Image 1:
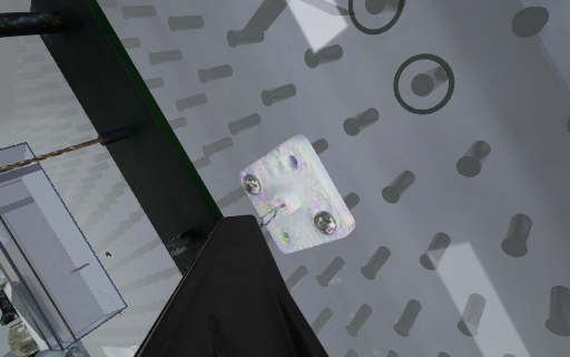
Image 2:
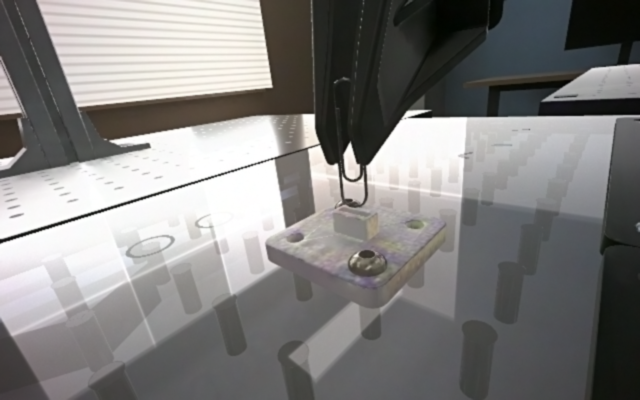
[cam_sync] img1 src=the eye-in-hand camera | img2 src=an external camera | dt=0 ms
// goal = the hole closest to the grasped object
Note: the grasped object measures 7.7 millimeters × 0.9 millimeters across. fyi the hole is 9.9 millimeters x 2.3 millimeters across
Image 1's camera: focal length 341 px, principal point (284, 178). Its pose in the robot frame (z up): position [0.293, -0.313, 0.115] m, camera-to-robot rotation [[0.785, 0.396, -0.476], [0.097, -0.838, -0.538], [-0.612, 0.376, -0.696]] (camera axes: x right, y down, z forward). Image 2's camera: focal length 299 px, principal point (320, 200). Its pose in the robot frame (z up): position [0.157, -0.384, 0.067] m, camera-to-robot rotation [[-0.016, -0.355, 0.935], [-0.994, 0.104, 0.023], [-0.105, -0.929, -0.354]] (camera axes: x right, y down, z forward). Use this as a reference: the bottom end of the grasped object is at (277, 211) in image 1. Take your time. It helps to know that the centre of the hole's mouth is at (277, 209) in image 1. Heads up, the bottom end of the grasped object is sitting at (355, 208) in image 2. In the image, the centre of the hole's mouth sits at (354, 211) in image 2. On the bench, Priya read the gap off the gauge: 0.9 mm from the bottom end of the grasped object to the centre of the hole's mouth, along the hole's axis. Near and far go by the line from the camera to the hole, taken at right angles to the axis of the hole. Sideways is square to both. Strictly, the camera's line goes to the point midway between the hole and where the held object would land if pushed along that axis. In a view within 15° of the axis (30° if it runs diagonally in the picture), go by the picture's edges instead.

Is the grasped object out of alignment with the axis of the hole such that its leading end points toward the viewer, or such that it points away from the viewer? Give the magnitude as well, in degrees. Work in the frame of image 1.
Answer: 0°
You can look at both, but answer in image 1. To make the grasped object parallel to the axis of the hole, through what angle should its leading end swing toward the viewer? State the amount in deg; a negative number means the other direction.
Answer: 0
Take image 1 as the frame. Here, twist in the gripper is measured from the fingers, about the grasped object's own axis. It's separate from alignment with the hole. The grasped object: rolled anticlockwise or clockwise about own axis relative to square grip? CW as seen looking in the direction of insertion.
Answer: anticlockwise
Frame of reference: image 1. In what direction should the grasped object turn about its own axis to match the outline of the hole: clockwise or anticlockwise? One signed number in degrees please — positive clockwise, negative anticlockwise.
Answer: 30
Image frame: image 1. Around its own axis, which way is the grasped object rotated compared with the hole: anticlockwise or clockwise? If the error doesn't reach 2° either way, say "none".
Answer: anticlockwise
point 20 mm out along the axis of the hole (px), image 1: (239, 235)
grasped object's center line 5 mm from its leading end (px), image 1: (268, 218)
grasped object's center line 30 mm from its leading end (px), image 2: (346, 98)
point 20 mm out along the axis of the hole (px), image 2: (349, 141)
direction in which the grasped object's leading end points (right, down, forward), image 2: [0.11, 0.93, 0.35]
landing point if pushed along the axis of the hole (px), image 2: (355, 210)
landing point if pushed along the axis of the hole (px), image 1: (278, 210)
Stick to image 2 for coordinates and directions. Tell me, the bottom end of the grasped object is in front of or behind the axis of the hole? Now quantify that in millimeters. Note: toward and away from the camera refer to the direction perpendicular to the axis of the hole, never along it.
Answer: behind, 0.6 mm
